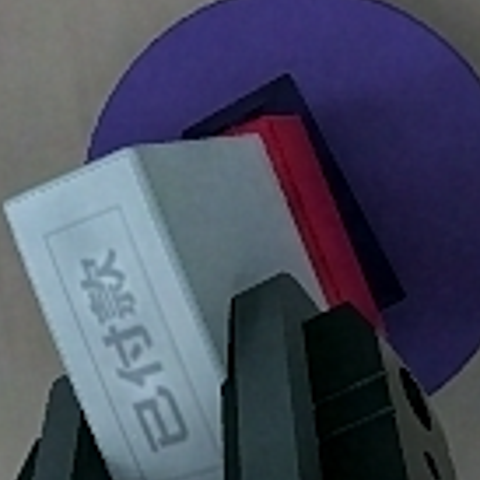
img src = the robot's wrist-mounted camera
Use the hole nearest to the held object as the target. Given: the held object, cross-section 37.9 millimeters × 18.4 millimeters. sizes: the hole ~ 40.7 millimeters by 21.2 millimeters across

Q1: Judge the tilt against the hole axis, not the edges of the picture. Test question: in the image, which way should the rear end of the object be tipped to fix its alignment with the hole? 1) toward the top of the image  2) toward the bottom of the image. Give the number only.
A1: 1
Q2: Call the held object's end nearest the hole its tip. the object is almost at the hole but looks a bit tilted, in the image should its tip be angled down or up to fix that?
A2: its tip should be angled down.
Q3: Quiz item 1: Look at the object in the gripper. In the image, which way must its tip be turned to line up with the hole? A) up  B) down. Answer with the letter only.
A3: B
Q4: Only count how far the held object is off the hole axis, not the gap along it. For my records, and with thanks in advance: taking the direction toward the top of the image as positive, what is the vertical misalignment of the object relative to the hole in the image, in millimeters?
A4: -5 mm
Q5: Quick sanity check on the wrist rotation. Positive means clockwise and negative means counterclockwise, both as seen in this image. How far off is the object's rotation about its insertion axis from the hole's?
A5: 6°
